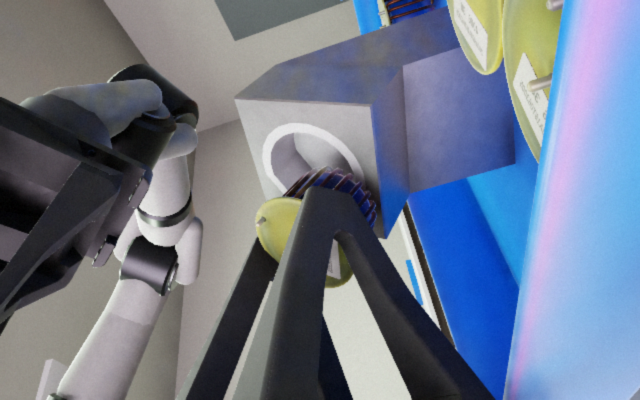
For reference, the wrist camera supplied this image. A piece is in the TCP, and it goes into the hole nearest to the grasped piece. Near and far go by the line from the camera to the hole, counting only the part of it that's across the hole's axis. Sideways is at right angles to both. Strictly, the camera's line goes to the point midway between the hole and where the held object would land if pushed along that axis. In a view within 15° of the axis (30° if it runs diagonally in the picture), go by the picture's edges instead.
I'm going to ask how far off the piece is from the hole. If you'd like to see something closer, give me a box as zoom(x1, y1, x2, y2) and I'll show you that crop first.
zoom(230, 130, 480, 380)
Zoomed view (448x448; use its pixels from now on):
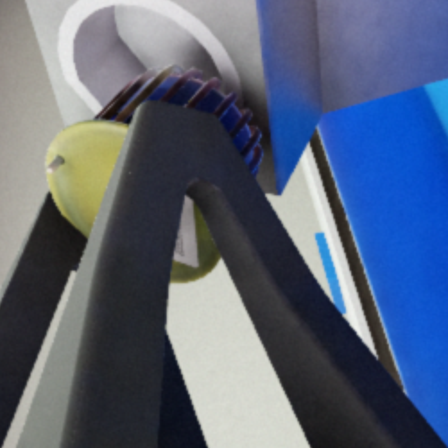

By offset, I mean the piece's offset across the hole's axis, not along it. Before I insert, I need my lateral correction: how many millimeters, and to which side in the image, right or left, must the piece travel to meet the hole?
13.4 mm, left

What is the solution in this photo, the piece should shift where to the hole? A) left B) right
A

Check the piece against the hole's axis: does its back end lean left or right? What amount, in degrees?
3° left

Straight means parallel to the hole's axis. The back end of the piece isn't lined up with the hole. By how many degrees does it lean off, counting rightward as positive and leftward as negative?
-3°
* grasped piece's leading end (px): (197, 123)
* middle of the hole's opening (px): (146, 80)
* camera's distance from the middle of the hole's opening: 15.6 cm
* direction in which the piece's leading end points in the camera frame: [0.48, -0.56, 0.68]
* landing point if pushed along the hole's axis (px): (202, 117)
